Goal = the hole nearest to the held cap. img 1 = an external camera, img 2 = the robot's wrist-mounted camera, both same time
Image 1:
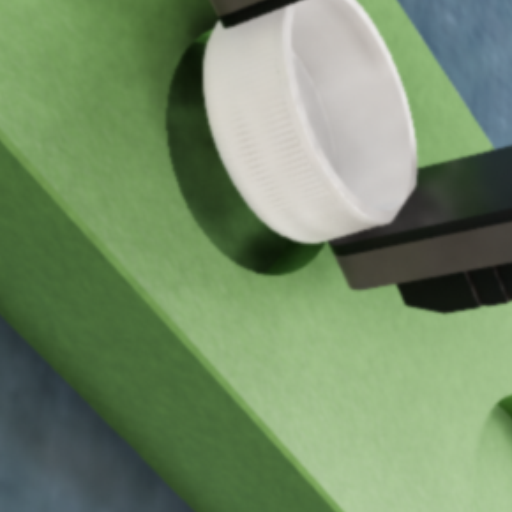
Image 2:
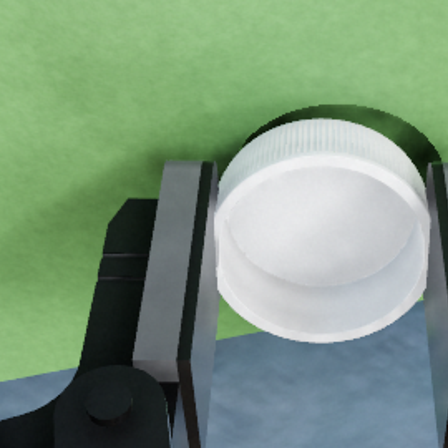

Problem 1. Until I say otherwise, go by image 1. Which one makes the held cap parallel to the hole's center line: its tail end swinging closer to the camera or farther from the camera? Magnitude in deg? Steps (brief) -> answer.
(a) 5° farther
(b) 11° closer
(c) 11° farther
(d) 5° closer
Leading end at (267, 129)
10 mm back along its center line: (334, 105)
If it were straight, that would be at (327, 111)
The difference has a component of 8.9 px farther from the camera
At about 4.73 px/mm, that's 8.9 / 4.73 = 1.9 mm
Its tail end leans asin(1.9 / 10) = 11° that way, so its leading end points closer to the camera
Answer: b

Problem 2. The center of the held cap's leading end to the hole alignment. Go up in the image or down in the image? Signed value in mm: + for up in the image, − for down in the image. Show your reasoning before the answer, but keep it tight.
Leading end at (267, 129), hole at (259, 149)
Gap along the axis ≈ 3.0 mm
Pushed straight in, it lands at (250, 134)
Its miss has a component of 17.3 px up in the image
Scale that way ≈ 7.71 px/mm
Offset = 17.3 / 7.71 = 2.2 mm
Answer: -2.2

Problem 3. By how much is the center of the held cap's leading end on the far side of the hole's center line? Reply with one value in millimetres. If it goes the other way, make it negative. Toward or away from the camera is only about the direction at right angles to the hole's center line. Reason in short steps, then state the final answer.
Image 1: leading end at (267, 129), hole at (259, 149)
Image 2: leading end at (321, 204), hole at (337, 189)
Let g be the gap along the axis, d the offset away from image 1's camera, and s the offset downward in image 1
s ≈ -2.2 mm
In image 1 it looks 1.7 mm out along the axis: 0.77 g + 0.64 d + 0.01 s = 1.7
In image 2 it looks 2.2 mm out along the axis: 0.69 g - 0.7 d + 0.2 s = 2.2
Solving: g = 3.0 mm, d = -0.9 mm
Answer: -0.9
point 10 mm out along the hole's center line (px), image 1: (318, 132)
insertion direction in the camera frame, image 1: [-0.80, 0.19, 0.57]
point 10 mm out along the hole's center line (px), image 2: (338, 236)
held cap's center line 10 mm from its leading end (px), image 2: (322, 242)
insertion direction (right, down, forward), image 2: [-0.03, -0.70, 0.71]
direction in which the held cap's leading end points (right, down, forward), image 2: [-0.04, -0.55, 0.83]
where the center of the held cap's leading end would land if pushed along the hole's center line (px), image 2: (321, 190)
